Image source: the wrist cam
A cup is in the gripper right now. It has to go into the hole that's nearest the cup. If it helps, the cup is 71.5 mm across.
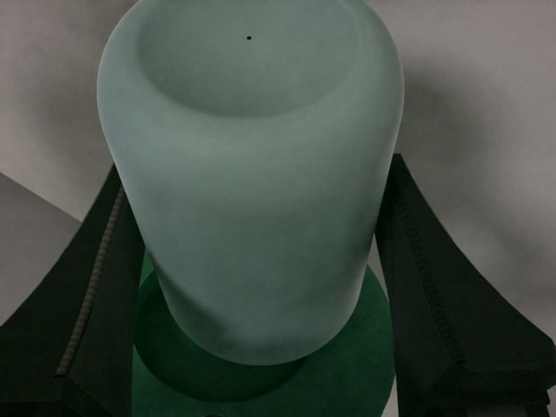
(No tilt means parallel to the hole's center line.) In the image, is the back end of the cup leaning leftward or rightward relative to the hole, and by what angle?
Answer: Leftward, 6°
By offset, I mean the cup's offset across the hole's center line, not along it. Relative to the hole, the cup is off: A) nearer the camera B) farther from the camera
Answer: B
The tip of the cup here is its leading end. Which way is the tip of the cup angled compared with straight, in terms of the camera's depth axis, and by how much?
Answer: Away from the camera, 12°
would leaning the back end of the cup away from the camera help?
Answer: yes
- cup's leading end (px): (262, 267)
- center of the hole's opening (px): (225, 313)
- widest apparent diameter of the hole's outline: 185 px
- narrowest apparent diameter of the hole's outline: 158 px
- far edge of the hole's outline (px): (236, 244)
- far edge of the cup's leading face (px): (269, 187)
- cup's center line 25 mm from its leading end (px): (260, 232)
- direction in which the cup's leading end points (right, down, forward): [0.00, 0.55, 0.83]
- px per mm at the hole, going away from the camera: 2.1
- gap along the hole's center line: 30.6 mm
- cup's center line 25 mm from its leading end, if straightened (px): (270, 220)
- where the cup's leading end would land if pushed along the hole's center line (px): (254, 314)
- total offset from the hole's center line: 11.7 mm
